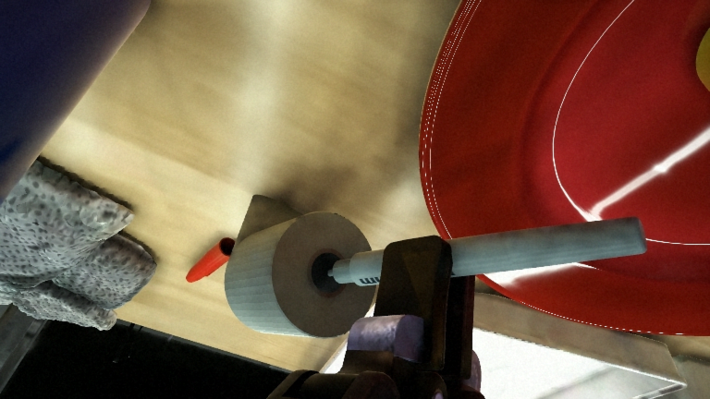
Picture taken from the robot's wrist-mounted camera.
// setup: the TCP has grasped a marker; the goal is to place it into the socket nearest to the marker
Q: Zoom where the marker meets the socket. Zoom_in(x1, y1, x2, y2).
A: zoom_in(280, 190, 410, 320)
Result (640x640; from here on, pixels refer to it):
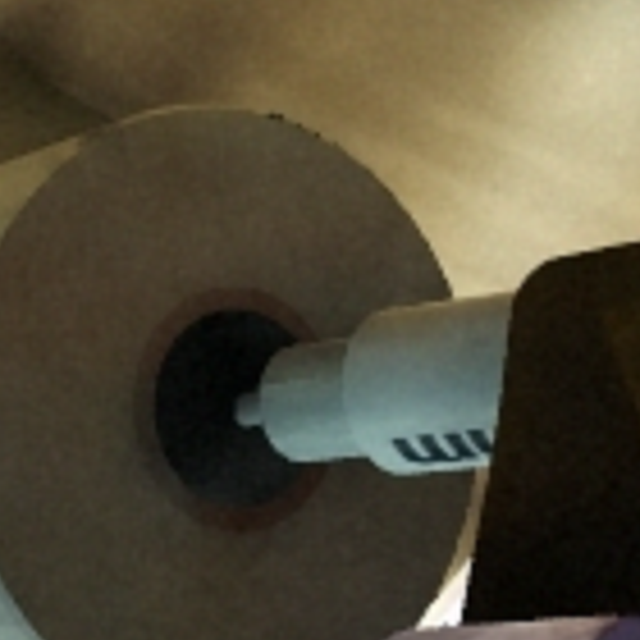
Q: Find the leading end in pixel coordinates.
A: (237, 411)
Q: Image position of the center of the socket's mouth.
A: (239, 407)
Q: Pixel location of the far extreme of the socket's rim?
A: (320, 396)
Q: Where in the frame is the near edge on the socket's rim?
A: (154, 419)
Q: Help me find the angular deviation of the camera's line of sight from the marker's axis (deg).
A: 45.2
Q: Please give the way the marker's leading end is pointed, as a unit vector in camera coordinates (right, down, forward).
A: [-0.75, 0.20, 0.63]
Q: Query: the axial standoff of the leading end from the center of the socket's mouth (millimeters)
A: 1.2
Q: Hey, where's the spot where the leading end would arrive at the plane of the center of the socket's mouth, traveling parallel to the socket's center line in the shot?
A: (229, 412)
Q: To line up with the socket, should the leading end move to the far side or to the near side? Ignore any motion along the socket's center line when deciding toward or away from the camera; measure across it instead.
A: Far side
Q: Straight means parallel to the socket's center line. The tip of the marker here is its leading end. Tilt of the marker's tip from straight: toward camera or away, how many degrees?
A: Toward, 12.6°
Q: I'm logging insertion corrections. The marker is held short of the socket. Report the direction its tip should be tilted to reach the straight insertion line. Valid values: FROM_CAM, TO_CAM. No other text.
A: FROM_CAM
